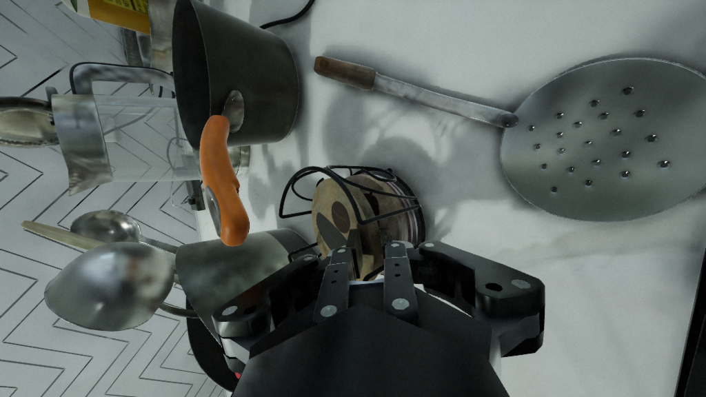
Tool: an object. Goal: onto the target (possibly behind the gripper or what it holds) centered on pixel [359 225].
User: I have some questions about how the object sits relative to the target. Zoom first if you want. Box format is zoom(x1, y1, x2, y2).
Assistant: zoom(290, 80, 490, 280)
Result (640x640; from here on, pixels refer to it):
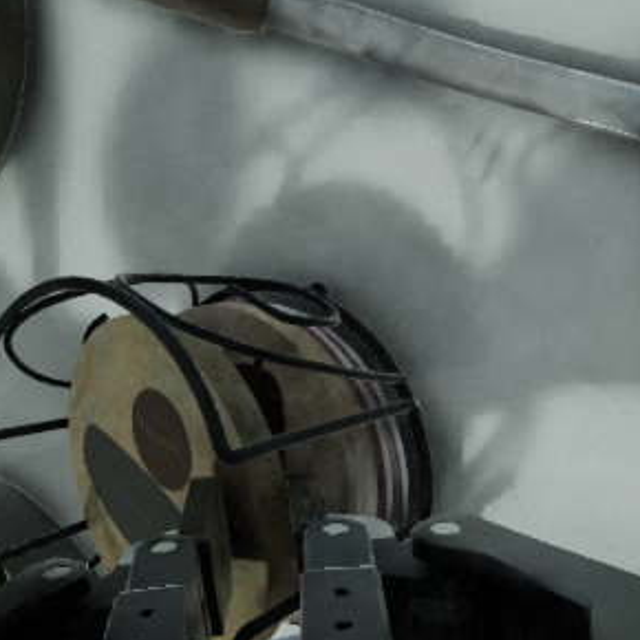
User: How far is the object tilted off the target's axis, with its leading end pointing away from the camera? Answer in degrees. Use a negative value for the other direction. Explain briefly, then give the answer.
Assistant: If it were straight, the object would be seen about 51° from end-on
It's seen about 60° from end-on
Its tail end leans 60 - 51 = 9° away from the camera, so its leading end points toward the camera
=> -9
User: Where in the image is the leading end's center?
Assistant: [177, 483]
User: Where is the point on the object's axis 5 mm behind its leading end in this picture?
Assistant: [163, 488]
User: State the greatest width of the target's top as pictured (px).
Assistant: 331 px
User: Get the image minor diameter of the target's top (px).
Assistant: 224 px
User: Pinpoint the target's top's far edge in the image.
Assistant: [130, 497]
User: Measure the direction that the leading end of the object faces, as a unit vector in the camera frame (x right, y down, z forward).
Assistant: [0.81, -0.20, 0.56]
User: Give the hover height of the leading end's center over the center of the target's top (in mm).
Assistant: 18.0 mm
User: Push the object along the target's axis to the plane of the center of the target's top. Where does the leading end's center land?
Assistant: [221, 469]
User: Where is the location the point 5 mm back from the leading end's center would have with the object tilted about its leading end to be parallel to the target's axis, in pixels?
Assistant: [165, 487]
